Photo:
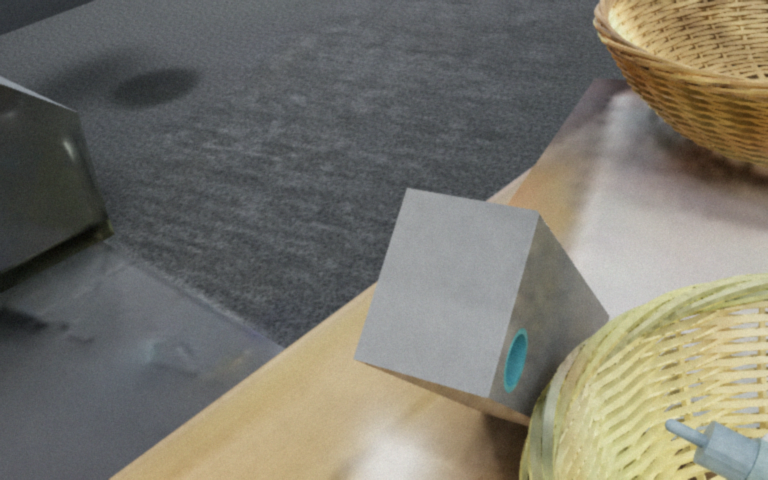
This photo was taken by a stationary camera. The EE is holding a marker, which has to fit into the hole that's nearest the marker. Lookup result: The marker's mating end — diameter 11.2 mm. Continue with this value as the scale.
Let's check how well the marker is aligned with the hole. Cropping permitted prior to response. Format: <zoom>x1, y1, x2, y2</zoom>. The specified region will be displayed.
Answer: <zoom>348, 60, 768, 480</zoom>
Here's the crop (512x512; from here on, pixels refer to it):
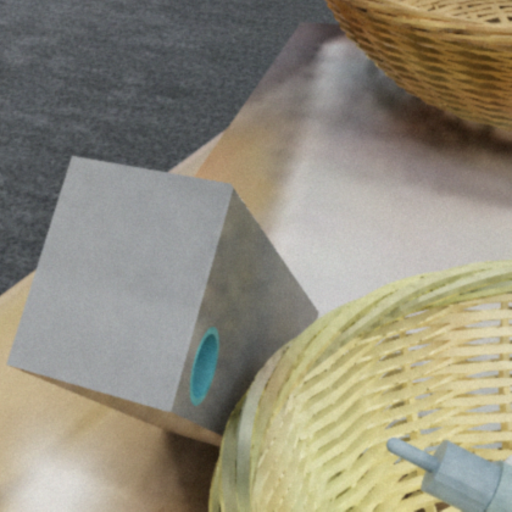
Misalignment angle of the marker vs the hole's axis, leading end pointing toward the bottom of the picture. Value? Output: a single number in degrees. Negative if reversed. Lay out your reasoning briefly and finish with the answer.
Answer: Leading end at (386, 441)
10 mm back along its center line: (445, 471)
If it were straight, that would be at (450, 459)
The difference has a component of 13.1 px toward the bottom of the picture
At about 6.25 px/mm, that's 13.1 / 6.25 = 2.1 mm
Its back end leans asin(2.1 / 10) = 12° that way, so its leading end points toward the top of the picture
Answer: -12
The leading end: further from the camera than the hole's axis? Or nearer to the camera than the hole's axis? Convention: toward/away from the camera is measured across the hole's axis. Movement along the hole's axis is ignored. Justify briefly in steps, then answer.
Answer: Leading end at (386, 441), hole at (204, 366)
Gap along the axis ≈ 33.8 mm
Pushed straight in, it lands at (194, 388)
Its miss has a component of 4.7 px nearer to the camera
Scale that way ≈ 1.58 px/mm
Offset = 4.7 / 1.58 = 3.0 mm
Answer: nearer
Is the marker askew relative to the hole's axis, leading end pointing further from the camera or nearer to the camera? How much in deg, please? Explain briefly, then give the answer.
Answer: If it were straight, the marker would be seen about 84° from end-on
It's seen about 98° from end-on
Its back end leans 98 - 84 = 14° further from the camera, so its leading end points nearer to the camera
Answer: 14° nearer
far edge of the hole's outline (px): (213, 368)
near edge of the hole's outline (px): (195, 363)
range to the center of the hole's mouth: 18.8 cm
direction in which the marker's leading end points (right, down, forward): [-0.87, -0.43, 0.24]
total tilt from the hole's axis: 19°
